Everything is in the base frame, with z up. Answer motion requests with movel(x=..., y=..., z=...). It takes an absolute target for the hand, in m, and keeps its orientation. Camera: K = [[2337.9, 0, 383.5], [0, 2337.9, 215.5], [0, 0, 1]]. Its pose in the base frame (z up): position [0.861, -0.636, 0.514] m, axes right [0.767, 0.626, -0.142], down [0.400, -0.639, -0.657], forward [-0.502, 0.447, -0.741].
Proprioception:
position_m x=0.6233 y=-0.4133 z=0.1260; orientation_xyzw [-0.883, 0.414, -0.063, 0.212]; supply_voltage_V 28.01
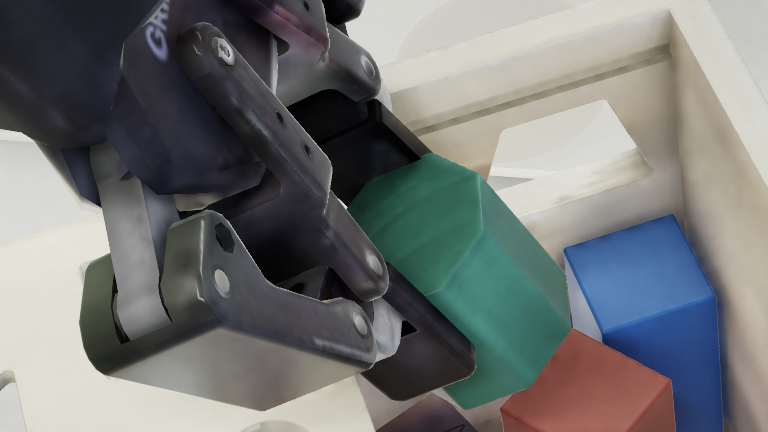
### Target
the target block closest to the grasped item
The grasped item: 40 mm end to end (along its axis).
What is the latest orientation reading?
[-0.883, 0.414, -0.063, 0.212]
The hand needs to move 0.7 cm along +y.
movel(x=0.6233, y=-0.4063, z=0.1260)
